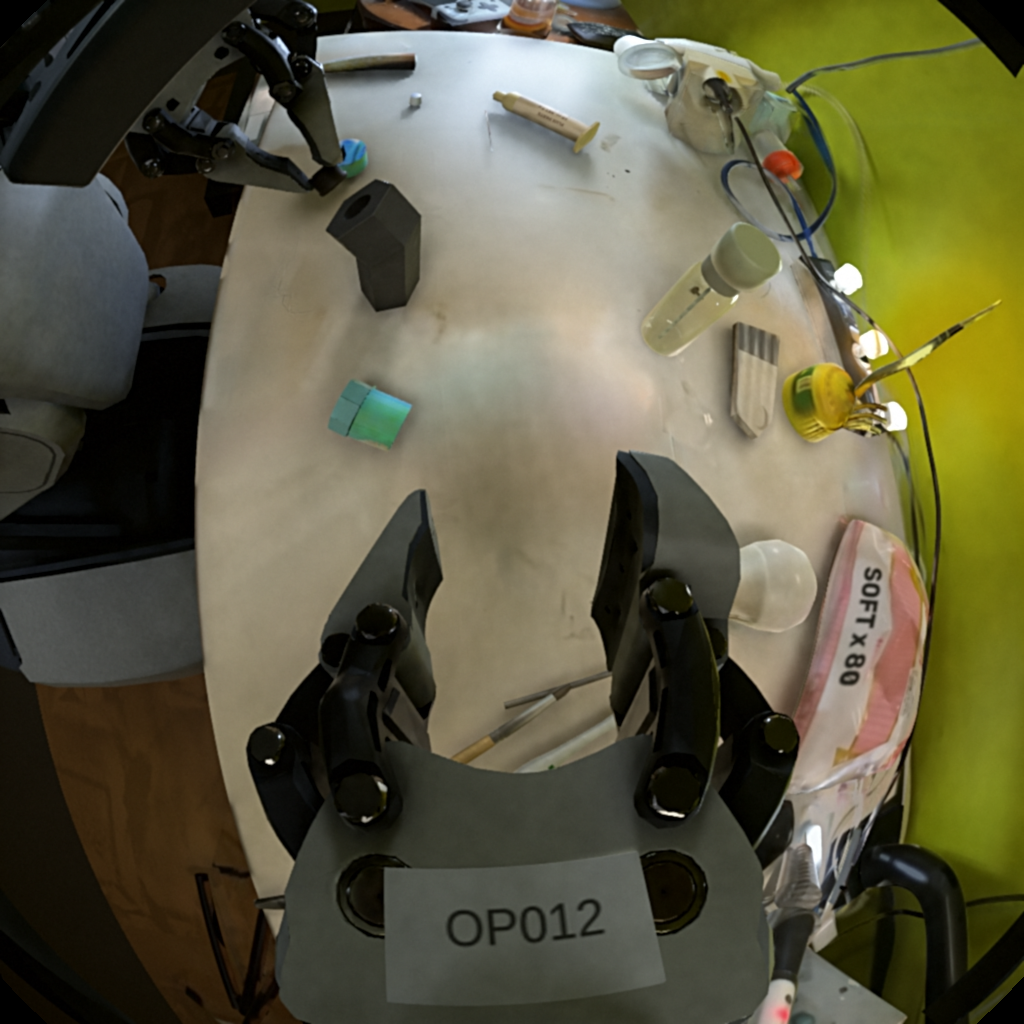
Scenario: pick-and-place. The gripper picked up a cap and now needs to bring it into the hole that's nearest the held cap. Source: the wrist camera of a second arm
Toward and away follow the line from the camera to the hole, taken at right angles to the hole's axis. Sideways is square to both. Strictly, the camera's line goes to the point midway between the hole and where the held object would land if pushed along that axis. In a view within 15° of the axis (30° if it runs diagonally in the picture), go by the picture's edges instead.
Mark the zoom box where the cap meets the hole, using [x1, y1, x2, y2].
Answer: [300, 160, 400, 260]
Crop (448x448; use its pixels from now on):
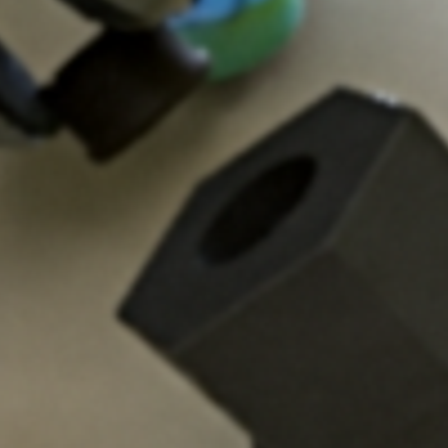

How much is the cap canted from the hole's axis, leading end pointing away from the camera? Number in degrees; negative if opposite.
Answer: -12

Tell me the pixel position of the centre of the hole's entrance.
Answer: (255, 210)

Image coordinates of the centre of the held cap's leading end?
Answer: (156, 115)

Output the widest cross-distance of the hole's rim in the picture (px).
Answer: 157 px

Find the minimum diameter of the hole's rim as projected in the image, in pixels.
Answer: 53 px

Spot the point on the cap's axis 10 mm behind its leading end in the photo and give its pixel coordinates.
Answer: (94, 52)

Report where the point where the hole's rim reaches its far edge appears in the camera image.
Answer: (237, 192)

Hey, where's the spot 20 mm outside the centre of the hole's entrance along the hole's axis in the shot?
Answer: (137, 96)

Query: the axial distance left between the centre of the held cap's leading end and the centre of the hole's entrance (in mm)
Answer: 17.9 mm

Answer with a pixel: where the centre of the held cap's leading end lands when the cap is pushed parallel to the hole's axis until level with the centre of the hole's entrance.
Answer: (263, 218)
